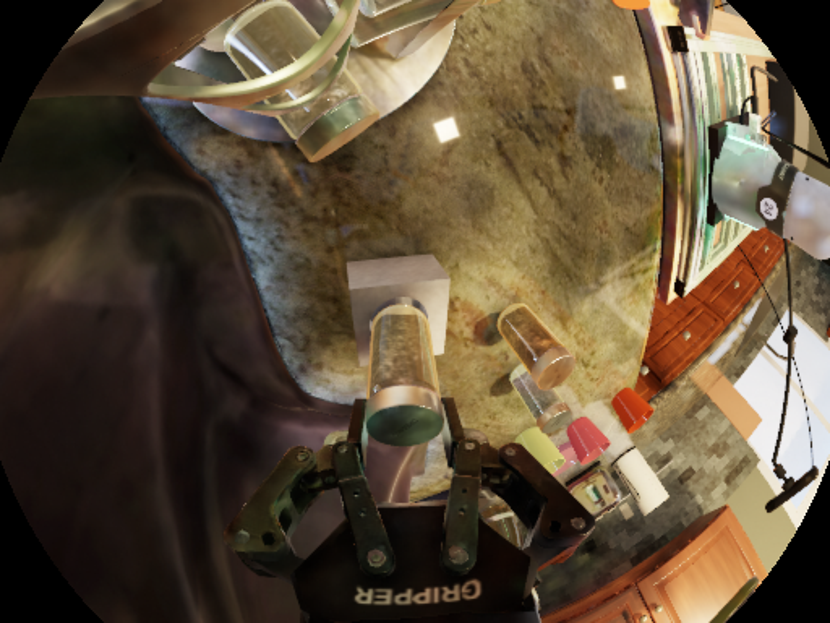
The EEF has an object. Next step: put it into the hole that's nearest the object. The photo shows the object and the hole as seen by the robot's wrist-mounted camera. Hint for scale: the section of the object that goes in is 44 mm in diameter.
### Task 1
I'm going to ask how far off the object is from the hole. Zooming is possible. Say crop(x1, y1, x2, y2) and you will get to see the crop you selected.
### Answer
crop(310, 260, 520, 470)
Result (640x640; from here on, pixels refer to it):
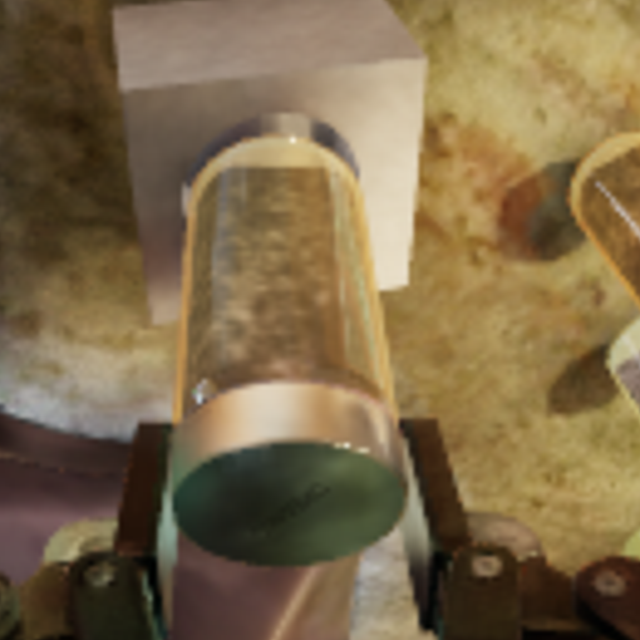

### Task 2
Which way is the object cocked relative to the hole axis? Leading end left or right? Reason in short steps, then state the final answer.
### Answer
Leading end at [276, 202]
50 mm back along its center line: [281, 347]
If it were straight, that would be at [323, 340]
The difference has a component of 42.0 px left
At about 4.71 px/mm, that's 42.0 / 4.71 = 8.9 mm
Its back end leans asin(8.9 / 50) = 10° that way, so its leading end points right
Answer: Right

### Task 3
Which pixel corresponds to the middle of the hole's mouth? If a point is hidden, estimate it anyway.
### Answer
[272, 190]

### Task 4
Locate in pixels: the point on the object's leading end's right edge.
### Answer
[358, 184]

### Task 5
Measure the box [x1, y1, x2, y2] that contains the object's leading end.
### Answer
[192, 132, 360, 265]

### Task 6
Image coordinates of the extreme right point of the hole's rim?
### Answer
[357, 162]

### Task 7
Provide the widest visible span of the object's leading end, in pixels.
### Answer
168 px

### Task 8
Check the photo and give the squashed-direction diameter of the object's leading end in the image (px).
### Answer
133 px

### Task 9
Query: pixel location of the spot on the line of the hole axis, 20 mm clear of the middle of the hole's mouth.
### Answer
[289, 238]

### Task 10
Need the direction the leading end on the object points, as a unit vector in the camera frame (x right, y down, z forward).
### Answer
[-0.06, -0.57, 0.82]

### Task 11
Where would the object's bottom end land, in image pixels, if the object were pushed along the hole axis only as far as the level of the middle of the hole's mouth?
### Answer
[272, 191]
